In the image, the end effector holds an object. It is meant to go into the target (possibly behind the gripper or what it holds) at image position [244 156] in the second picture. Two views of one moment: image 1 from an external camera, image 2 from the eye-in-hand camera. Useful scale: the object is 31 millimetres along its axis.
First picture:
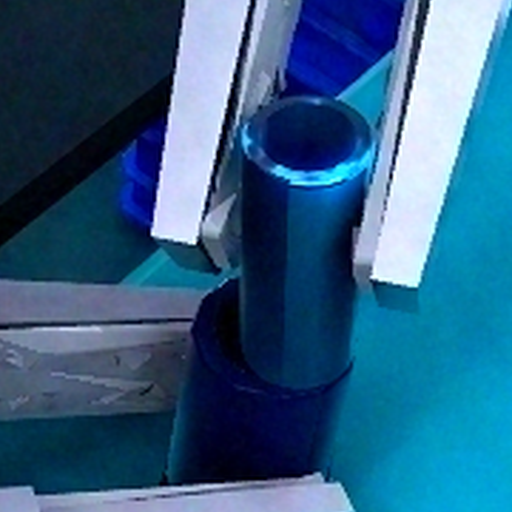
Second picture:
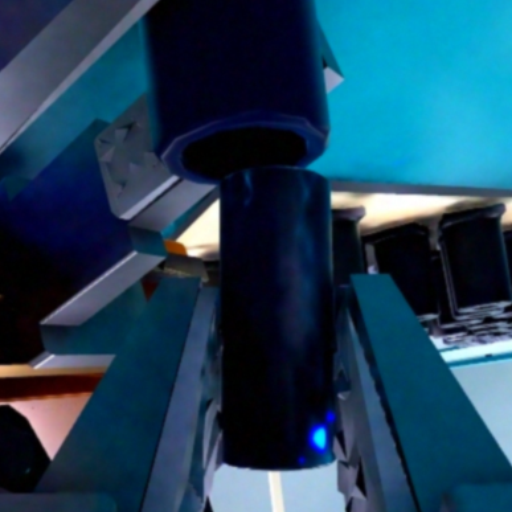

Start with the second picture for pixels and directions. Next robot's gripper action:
Swing the object's rear end 6° right and 2° closer to the camera, pivoting on its leading end. Move the object 3.0 mm left and 3.2 mm closer to the camera. Then slide it straight in.

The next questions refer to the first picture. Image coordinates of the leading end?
[298, 346]

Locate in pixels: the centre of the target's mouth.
[275, 330]

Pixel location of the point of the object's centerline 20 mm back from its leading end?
[304, 219]

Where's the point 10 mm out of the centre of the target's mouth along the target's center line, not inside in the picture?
[288, 270]

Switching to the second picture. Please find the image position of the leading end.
[275, 182]

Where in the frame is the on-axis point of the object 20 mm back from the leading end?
[277, 360]

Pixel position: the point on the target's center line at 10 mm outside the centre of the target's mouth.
[255, 245]

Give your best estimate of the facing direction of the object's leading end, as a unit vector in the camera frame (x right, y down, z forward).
[-0.02, -0.99, 0.11]

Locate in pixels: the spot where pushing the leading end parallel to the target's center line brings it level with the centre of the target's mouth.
[272, 164]

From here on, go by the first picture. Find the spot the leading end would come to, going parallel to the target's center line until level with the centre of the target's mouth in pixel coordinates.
[295, 358]

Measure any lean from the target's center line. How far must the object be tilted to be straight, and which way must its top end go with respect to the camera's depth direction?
2 degrees, top end away from the camera

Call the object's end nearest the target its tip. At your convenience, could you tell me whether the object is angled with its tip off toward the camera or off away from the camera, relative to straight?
Away
